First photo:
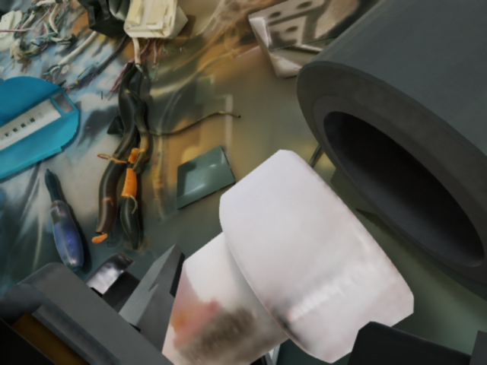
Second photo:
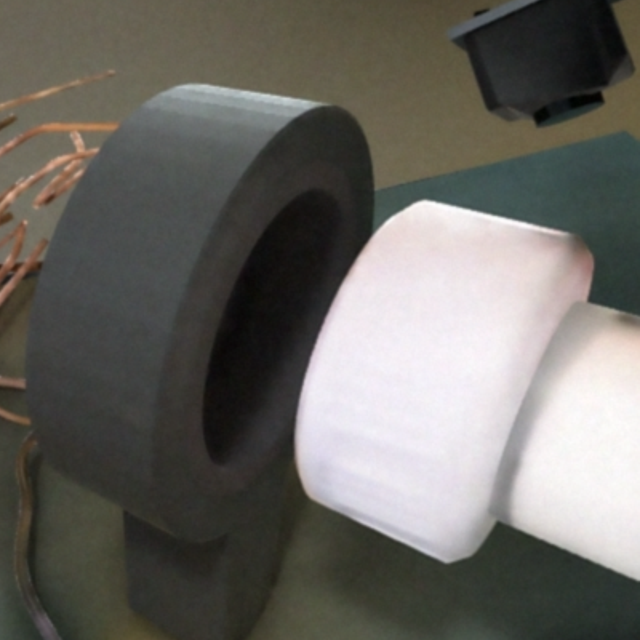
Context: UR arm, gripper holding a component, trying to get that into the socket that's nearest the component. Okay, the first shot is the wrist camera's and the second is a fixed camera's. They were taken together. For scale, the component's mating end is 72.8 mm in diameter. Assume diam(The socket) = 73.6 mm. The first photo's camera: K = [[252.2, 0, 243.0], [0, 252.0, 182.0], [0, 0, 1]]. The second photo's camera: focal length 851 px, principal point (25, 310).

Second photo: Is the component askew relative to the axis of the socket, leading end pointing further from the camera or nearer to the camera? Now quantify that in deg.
1 deg further

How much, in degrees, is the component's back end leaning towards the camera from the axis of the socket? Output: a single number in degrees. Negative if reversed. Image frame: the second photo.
+1

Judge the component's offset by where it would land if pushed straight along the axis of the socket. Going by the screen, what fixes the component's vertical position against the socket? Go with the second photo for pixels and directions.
Bring it lower

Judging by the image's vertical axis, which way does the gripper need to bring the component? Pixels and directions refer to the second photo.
Down
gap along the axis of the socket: 0.0211 m
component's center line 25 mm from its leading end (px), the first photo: (291, 254)

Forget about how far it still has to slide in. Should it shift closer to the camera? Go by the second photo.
No
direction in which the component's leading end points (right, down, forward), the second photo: [-0.73, -0.31, 0.60]
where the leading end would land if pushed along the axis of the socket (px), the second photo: (280, 323)
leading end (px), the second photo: (364, 351)
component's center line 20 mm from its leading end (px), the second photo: (454, 382)
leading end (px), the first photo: (342, 217)
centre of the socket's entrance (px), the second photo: (280, 334)
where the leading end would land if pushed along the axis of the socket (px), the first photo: (387, 184)
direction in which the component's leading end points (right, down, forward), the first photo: [0.78, -0.61, -0.13]
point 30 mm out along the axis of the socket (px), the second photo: (401, 375)
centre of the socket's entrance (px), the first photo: (385, 185)

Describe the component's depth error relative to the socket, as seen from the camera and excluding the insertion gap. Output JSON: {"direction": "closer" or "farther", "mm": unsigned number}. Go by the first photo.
{"direction": "closer", "mm": 3.4}

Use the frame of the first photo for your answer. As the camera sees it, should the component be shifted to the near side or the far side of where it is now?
the far side
